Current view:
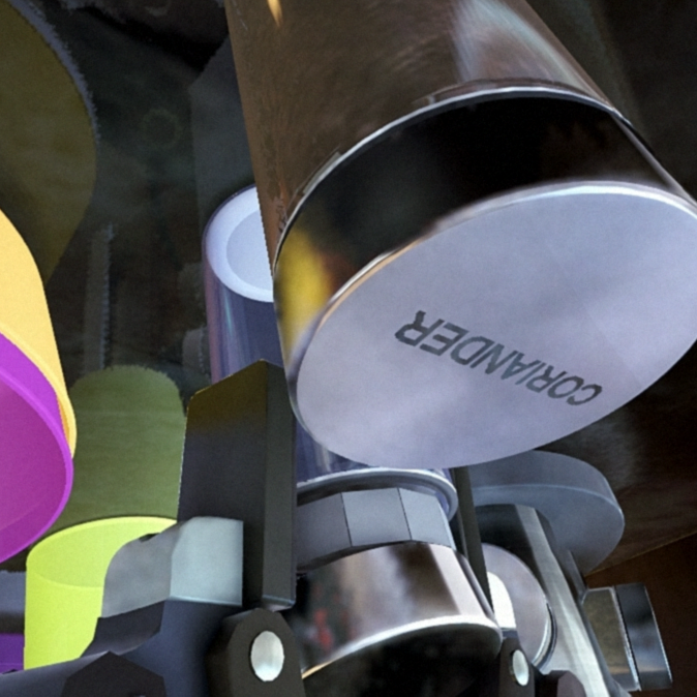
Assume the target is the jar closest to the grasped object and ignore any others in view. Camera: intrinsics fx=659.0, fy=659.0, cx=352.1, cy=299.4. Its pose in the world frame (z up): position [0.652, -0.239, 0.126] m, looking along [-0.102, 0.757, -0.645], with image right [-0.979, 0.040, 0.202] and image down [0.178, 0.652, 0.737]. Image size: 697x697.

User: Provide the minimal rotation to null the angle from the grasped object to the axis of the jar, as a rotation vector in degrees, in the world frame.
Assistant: [-7, 8, 0]

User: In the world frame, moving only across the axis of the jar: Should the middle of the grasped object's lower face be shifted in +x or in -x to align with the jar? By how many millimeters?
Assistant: -x, 1.6 mm

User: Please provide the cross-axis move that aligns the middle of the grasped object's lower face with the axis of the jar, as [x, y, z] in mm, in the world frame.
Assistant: [-1.6, -0.4, 0.0]

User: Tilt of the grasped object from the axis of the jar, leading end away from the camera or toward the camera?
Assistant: Away

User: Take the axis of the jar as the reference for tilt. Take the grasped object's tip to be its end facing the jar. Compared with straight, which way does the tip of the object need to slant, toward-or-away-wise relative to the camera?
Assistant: Toward the camera

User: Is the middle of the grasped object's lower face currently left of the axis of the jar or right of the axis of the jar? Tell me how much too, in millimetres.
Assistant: Left, 1.6 mm

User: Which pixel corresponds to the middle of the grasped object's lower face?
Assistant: (351, 618)

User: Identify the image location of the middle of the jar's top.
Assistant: (355, 587)

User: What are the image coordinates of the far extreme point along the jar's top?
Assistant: (361, 617)

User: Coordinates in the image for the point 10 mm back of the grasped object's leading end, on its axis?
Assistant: (372, 680)

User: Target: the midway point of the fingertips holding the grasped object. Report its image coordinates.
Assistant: (340, 409)

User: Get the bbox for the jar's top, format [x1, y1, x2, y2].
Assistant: [247, 541, 460, 625]

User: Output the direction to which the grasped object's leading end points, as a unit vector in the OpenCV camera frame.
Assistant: [-0.32, -0.62, 0.71]

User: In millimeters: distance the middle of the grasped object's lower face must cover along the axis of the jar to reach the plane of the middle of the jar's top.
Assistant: 4.7 mm

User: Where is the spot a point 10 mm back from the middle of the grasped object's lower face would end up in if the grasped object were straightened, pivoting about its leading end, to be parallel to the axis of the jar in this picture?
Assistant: (364, 684)

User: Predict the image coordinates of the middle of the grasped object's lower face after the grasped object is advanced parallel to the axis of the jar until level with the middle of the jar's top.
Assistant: (346, 590)
